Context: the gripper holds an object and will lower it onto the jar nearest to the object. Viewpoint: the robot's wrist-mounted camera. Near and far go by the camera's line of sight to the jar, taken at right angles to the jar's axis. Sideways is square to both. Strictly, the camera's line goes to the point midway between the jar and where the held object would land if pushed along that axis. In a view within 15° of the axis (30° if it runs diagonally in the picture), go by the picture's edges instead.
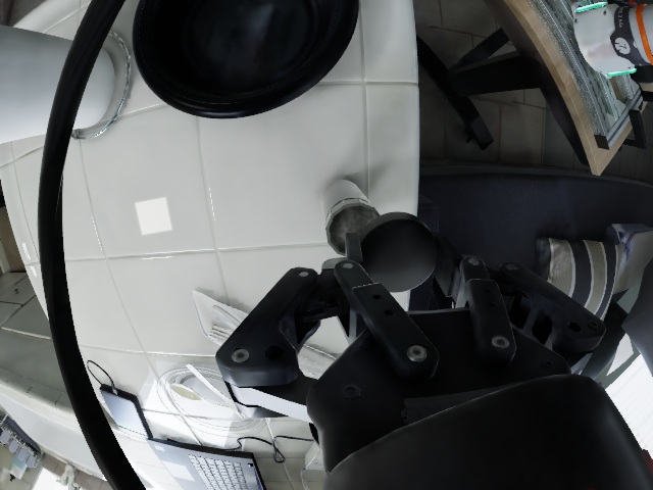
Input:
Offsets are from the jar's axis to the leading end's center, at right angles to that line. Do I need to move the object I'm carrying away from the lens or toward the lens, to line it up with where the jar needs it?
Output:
I need to move it toward the lens.
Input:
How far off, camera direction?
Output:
10 mm too far from the camera.
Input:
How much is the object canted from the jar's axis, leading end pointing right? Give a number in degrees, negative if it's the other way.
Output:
7
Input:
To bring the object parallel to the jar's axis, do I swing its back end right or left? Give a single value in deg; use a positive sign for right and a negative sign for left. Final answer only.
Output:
7
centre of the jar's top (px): [355, 231]
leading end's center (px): [395, 248]
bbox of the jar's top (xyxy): [325, 202, 384, 258]
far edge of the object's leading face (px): [409, 277]
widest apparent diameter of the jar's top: 60 px
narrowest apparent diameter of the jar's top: 55 px
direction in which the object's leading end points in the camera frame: [0.04, -0.44, 0.90]
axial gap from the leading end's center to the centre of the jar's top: 0.029 m
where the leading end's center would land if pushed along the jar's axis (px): [383, 231]
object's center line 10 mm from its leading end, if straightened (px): [400, 255]
